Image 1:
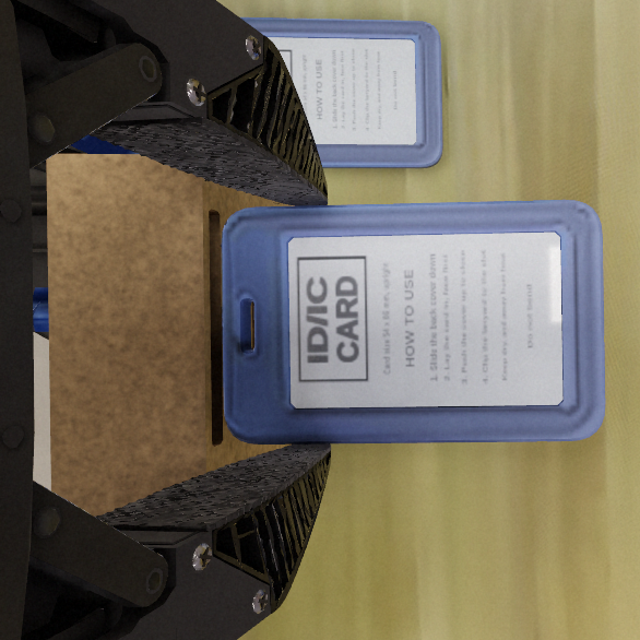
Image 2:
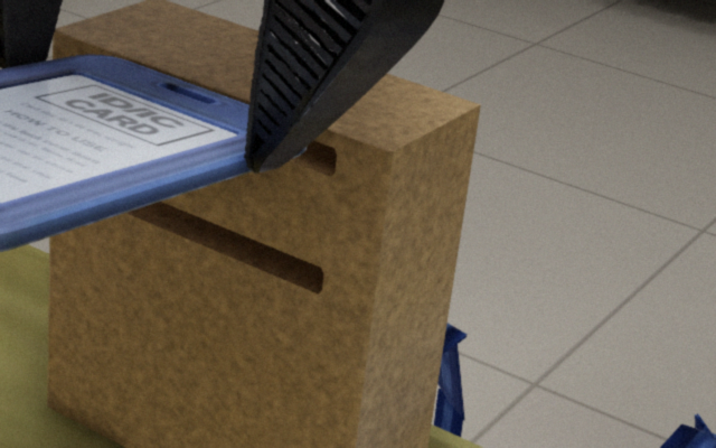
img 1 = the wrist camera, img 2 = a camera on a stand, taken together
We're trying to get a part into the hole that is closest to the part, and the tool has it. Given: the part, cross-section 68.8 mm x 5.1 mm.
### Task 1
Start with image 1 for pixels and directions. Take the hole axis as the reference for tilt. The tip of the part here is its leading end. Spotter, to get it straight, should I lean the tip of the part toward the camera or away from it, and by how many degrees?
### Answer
Toward the camera, 7°

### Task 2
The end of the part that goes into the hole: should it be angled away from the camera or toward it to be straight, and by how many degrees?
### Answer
Toward the camera, 7°

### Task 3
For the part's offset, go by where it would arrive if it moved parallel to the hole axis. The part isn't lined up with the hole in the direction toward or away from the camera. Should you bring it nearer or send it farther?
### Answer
Farther

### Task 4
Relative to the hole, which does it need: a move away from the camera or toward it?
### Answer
away

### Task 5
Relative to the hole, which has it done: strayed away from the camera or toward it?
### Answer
toward
